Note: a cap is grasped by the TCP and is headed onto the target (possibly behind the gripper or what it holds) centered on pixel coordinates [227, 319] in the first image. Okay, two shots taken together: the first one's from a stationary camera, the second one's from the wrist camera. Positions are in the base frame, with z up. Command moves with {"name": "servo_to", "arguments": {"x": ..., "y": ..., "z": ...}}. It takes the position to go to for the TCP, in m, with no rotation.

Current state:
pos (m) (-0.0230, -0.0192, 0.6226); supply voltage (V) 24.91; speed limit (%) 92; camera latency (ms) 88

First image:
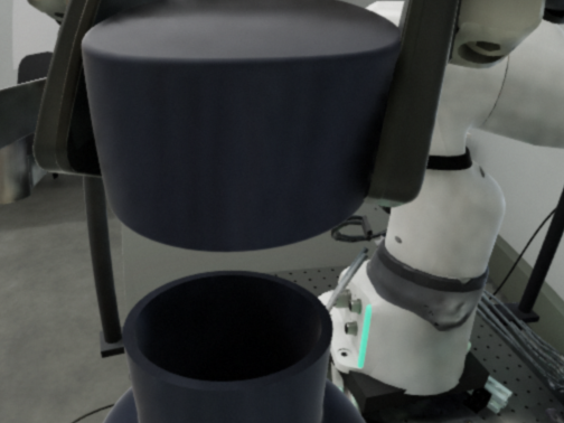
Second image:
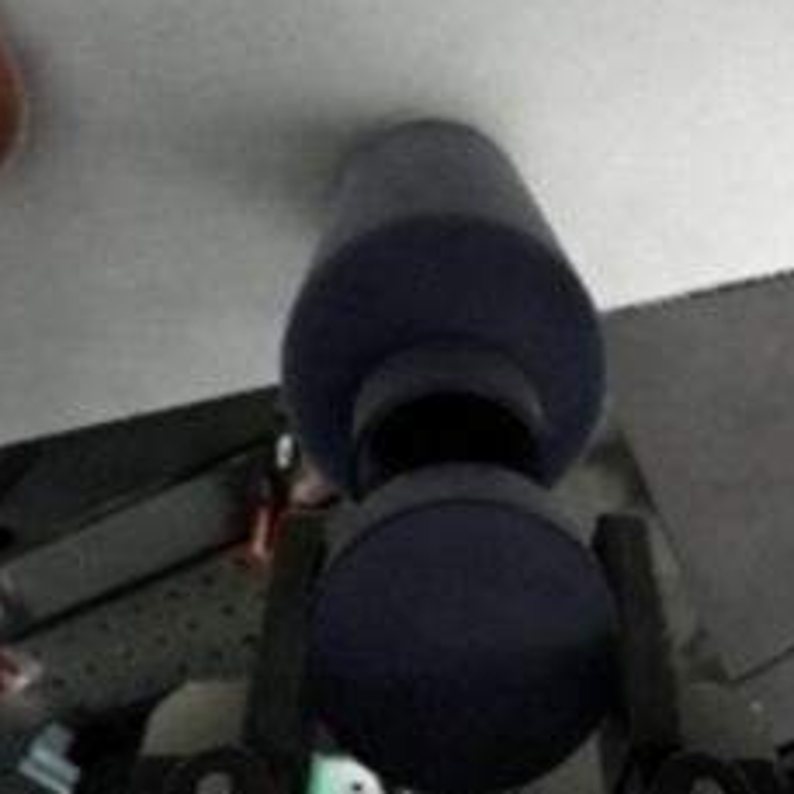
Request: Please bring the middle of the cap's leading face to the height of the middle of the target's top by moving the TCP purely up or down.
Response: {"name": "servo_to", "arguments": {"x": -0.0230, "y": -0.0192, "z": 0.5988}}
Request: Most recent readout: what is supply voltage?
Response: 24.91 V
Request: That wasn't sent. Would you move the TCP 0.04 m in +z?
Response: {"name": "servo_to", "arguments": {"x": -0.0230, "y": -0.0192, "z": 0.6626}}
